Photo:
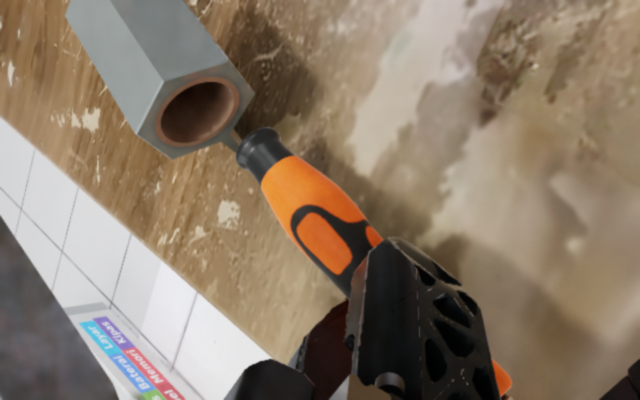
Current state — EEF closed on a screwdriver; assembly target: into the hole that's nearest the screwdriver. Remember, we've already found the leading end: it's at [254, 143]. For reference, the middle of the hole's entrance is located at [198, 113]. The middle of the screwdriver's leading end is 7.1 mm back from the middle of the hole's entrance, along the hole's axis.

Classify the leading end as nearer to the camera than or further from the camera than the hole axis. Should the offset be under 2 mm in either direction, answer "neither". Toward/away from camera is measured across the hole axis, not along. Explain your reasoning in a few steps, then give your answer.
Leading end at [254, 143], hole at [198, 113]
Gap along the axis ≈ 7.1 mm
Pushed straight in, it lands at [243, 128]
Its miss has a component of 37.3 px further from the camera
Scale that way ≈ 2.06 px/mm
Offset = 37.3 / 2.06 = 18.1 mm
Answer: further
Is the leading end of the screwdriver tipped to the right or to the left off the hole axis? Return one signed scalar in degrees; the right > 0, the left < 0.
-5
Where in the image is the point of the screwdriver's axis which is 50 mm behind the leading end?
[358, 261]
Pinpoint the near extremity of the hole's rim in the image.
[181, 91]
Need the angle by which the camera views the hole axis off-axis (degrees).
51°
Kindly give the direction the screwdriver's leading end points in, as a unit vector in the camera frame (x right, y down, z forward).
[-0.61, -0.68, 0.40]
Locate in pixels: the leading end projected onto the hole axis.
[210, 130]
